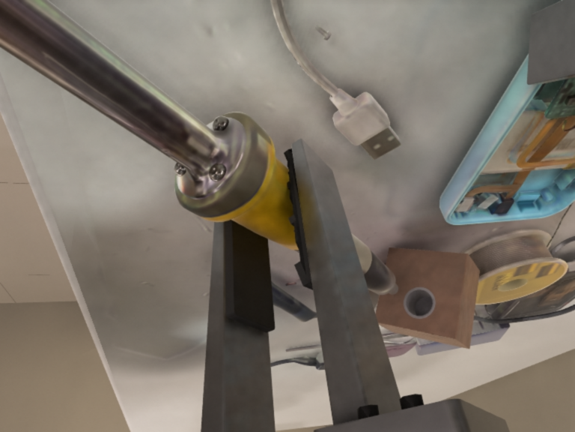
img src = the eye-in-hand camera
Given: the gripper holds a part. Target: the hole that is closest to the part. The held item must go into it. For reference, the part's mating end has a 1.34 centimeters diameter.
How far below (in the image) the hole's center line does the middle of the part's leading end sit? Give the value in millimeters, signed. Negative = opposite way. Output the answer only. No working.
-4.0
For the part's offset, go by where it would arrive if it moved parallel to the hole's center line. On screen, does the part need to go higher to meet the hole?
No
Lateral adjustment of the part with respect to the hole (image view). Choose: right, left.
Right
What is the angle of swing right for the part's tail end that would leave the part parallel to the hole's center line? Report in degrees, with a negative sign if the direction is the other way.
0.6
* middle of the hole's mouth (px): x=419, y=302
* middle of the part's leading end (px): x=392, y=288
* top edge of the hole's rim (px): x=417, y=289
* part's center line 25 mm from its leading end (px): x=372, y=274
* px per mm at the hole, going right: 1.9
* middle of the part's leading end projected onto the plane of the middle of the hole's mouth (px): x=404, y=297
